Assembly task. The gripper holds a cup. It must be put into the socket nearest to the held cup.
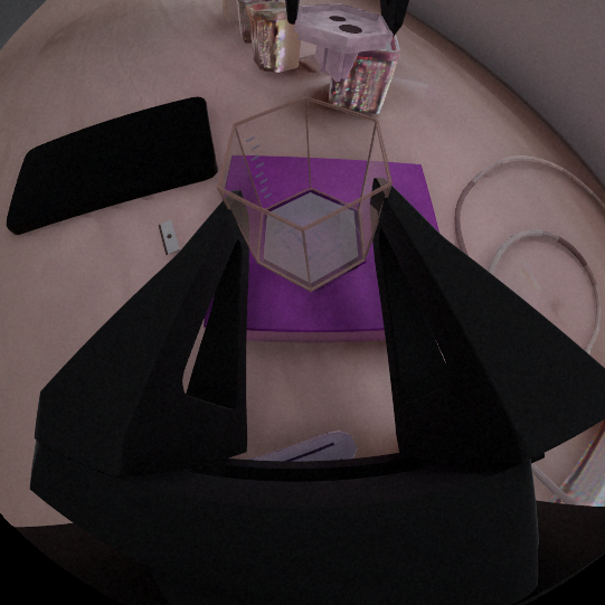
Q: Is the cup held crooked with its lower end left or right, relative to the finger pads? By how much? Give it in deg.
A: 0°
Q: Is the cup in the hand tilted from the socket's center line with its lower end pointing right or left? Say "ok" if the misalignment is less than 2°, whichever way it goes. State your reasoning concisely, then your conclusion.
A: Lower end at (310, 235)
30 mm back along its center line: (306, 183)
If it were straight, that would be at (317, 184)
The difference has a component of 10.6 px left
At about 3.49 px/mm, that's 10.6 / 3.49 = 3.0 mm
Its back end leans asin(3.0 / 30) = 6° that way, so its lower end points right
Answer: Right
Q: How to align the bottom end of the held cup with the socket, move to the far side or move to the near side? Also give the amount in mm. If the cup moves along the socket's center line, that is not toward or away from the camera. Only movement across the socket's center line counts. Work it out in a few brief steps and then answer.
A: Lower end at (310, 235), socket at (313, 235)
Gap along the axis ≈ 6.4 mm
Pushed straight in, it lands at (309, 243)
Its miss has a component of 8.9 px to the near side
Scale that way ≈ 2.26 px/mm
Offset = 8.9 / 2.26 = 3.9 mm
Answer: 3.9 mm to the far side
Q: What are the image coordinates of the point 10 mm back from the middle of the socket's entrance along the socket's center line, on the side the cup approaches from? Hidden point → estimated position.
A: (315, 221)
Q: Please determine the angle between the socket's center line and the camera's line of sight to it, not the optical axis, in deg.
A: 30
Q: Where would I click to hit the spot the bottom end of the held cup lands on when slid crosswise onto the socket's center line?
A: (314, 226)
